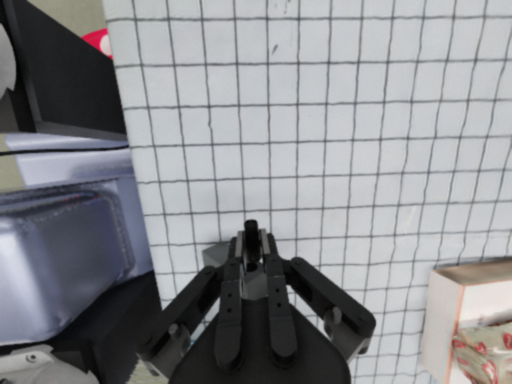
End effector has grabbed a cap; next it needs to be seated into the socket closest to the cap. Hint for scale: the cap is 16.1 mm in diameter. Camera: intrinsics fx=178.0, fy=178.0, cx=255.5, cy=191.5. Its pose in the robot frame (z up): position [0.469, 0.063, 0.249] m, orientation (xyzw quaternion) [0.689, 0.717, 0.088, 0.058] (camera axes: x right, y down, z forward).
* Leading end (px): (254, 257)
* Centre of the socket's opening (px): (249, 267)
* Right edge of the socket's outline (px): (257, 266)
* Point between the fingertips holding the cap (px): (252, 241)
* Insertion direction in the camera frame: [0.08, 0.97, 0.21]
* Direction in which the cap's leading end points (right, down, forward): [0.08, 0.92, 0.38]
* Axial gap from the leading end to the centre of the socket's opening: 16.0 mm
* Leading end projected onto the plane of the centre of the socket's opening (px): (255, 270)
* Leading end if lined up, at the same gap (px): (248, 254)

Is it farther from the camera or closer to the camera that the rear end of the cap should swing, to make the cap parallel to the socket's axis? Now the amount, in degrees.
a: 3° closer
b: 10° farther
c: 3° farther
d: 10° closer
b

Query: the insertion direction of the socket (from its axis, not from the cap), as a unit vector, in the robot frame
[0.99, 0.12, 0.00]

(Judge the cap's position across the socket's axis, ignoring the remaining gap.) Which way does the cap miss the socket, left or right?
right

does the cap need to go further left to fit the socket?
yes

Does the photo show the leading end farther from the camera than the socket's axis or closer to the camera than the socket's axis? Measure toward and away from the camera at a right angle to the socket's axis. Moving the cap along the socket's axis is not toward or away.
Closer

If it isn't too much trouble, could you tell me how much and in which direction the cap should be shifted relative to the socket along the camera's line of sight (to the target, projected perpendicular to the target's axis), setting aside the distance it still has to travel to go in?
7.2 mm away from the camera

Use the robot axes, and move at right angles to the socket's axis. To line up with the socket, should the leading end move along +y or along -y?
-y

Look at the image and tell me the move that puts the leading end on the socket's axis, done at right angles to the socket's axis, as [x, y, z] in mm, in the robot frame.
[0.8, -6.3, -7.0]

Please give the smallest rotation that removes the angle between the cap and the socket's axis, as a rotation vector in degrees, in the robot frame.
[1, -10, -1]

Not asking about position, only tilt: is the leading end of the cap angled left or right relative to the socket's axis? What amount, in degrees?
1° right
